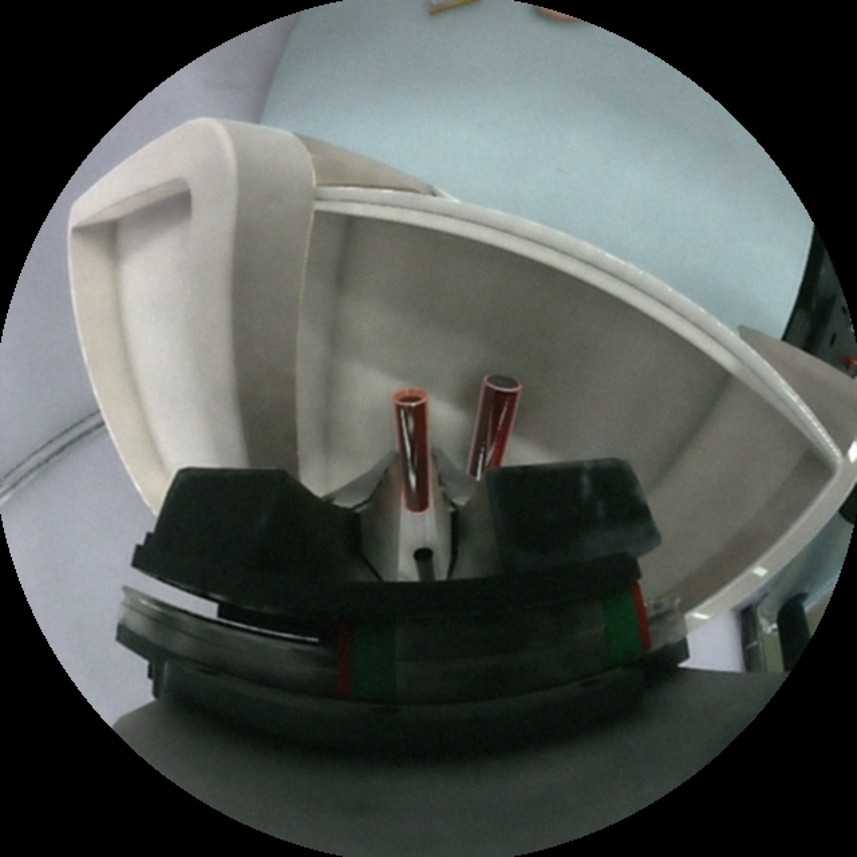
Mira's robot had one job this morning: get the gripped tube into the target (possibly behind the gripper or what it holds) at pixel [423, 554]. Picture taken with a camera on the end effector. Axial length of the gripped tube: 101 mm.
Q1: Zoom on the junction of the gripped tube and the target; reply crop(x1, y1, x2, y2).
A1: crop(340, 460, 480, 600)
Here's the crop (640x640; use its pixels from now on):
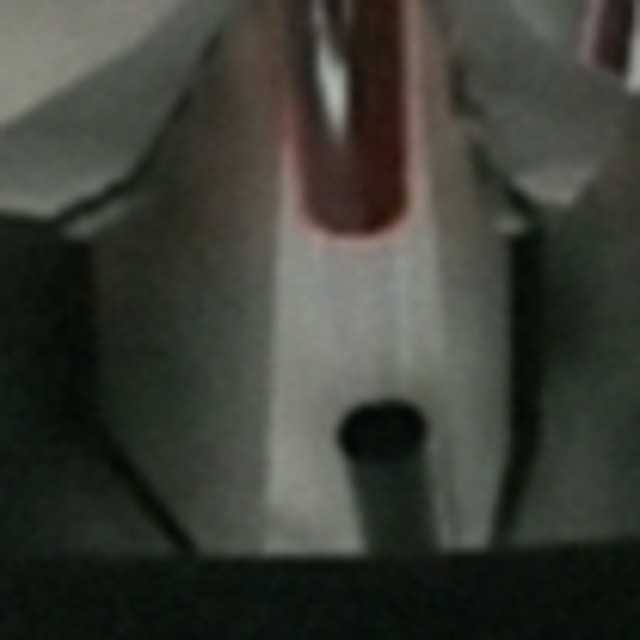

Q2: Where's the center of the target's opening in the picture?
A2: (381, 431)

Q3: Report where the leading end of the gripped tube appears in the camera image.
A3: (369, 373)

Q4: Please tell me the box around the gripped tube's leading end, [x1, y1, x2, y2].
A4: [331, 343, 407, 405]

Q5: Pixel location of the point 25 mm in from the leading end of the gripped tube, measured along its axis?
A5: (360, 258)

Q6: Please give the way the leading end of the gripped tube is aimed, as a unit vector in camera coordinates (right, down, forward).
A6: [0.02, 0.83, 0.56]

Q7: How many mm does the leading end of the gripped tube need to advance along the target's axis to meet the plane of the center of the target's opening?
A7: 15.5 mm

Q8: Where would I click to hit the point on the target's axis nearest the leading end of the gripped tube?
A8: (368, 360)

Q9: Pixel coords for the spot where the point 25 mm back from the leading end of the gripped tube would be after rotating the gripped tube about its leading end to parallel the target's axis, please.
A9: (344, 241)

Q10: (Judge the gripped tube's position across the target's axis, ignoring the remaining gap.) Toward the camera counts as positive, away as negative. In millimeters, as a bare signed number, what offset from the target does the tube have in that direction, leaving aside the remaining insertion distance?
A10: 2.4

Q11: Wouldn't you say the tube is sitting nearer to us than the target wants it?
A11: Yes

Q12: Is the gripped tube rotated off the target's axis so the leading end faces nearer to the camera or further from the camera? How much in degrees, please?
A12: further, 7.8°

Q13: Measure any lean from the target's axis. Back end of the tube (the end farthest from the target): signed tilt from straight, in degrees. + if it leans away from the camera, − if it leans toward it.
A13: -7.8°

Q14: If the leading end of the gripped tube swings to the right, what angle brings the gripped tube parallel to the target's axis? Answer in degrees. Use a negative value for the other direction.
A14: +3.5
